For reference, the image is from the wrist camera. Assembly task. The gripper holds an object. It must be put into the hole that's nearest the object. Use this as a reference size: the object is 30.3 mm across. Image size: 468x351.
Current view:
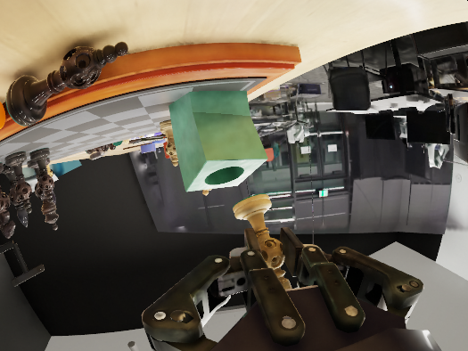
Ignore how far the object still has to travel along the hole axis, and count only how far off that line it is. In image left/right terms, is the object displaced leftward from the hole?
No
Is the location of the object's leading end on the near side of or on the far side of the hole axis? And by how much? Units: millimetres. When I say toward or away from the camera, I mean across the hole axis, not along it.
Hard to tell from this view: somewhere between 7.0 mm to the near side and 3.0 mm to the far side. A closer look or another angle would help.
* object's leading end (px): (250, 201)
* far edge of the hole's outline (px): (227, 182)
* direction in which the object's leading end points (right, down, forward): [-0.30, -0.92, 0.26]
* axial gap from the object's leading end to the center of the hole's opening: 26.9 mm
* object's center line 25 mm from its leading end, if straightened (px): (260, 231)
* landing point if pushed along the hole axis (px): (240, 170)
